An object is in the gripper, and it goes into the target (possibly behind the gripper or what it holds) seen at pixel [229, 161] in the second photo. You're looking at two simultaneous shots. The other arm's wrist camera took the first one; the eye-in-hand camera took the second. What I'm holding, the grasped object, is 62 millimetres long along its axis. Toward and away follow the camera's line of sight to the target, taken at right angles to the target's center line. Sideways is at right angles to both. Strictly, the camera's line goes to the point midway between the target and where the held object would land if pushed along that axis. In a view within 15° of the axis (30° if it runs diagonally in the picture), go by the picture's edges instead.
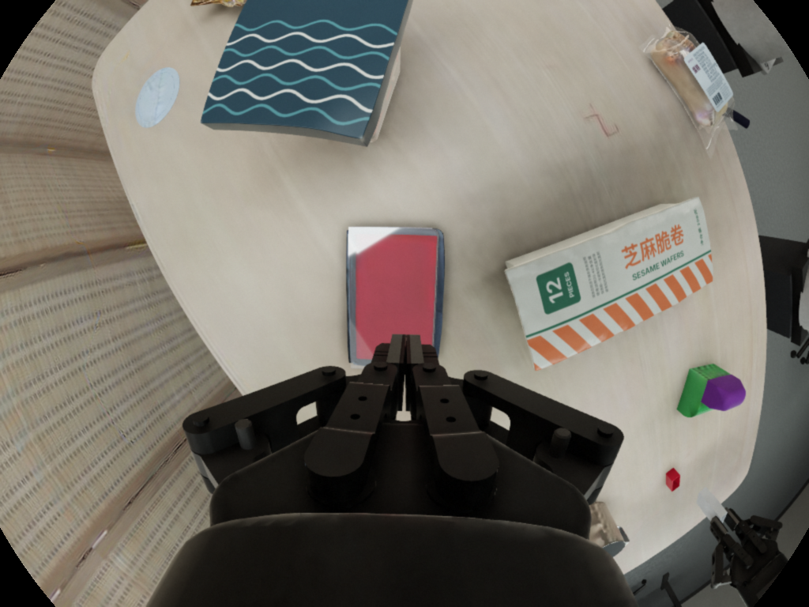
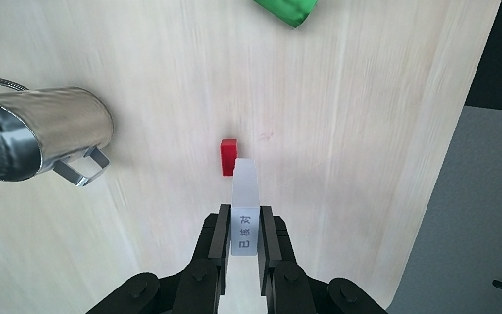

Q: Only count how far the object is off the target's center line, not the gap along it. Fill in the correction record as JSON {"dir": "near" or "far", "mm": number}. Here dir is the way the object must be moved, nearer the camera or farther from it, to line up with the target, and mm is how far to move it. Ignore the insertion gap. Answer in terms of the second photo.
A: {"dir": "far", "mm": 9.6}
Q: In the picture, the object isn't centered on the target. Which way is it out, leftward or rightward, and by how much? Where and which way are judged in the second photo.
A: Rightward, 15.6 mm
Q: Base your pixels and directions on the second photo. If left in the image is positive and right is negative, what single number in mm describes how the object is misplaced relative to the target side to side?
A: -15.6 mm
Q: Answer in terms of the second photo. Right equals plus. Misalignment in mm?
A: 15.6 mm
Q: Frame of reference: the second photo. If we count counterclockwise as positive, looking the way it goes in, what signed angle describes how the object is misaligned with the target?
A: -3°
